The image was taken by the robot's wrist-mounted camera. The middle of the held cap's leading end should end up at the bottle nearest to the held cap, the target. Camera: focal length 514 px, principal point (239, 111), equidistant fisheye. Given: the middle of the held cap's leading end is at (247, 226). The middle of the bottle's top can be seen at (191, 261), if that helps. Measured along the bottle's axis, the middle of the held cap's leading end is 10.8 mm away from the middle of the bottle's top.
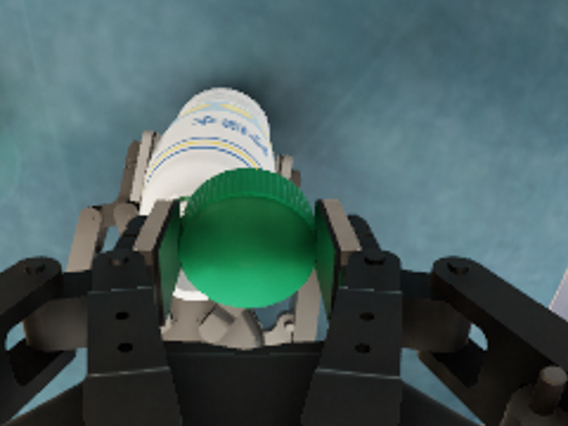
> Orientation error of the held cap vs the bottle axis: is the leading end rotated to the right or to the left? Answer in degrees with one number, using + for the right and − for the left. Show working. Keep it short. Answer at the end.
Leading end at (247, 226)
10 mm back along its center line: (247, 243)
If it were straight, that would be at (247, 240)
The difference has a component of 0.9 px to the right
At about 3.34 px/mm, that's 0.9 / 3.34 = 0.3 mm
Its tail end leans asin(0.3 / 10) = 2° that way, so its leading end points to the left
Answer: -2
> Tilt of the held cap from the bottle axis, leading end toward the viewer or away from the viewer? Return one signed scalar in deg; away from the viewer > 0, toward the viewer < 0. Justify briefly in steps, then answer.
If it were straight, the held cap would be seen about 24° from end-on
It's seen about 31° from end-on
Its tail end leans 31 - 24 = 7° away from the viewer, so its leading end points toward the viewer
Answer: -7
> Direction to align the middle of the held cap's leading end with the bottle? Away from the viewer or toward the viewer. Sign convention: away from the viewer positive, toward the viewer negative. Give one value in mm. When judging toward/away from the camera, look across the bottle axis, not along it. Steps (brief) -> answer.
Leading end at (247, 226), bottle at (191, 261)
Gap along the axis ≈ 10.8 mm
Pushed straight on, it lands at (248, 213)
Its miss has a component of 55.1 px toward the viewer
Scale that way ≈ 2.59 px/mm
Offset = 55.1 / 2.59 = 21.3 mm
Answer: 21.3
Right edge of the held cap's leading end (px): (312, 234)
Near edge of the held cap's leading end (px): (258, 167)
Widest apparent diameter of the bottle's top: 98 px
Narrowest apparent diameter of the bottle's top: 84 px
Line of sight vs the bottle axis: 29°
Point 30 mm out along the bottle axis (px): (180, 307)
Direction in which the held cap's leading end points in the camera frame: [0.02, -0.31, 0.95]
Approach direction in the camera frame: [0.03, -0.20, 0.98]
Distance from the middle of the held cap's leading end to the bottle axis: 27.1 mm
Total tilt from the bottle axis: 7°
